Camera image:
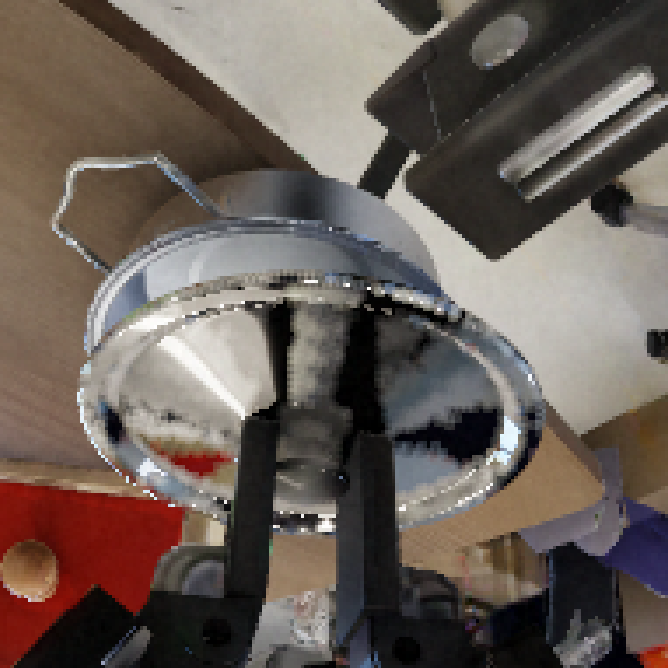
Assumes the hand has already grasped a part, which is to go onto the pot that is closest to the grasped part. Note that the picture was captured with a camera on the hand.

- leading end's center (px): (310, 432)
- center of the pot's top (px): (273, 373)
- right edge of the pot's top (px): (462, 389)
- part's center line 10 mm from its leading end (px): (307, 472)
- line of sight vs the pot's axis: 51 degrees
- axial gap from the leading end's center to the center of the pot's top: 2.68 cm
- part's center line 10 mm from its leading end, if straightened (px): (308, 472)
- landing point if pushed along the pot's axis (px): (315, 338)

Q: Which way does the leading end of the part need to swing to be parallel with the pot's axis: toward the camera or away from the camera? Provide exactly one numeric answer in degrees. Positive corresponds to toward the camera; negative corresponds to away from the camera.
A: -2

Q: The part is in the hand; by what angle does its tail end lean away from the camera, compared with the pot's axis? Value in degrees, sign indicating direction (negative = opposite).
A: 2

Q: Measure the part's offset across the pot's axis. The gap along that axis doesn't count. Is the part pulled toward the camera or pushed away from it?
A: pulled
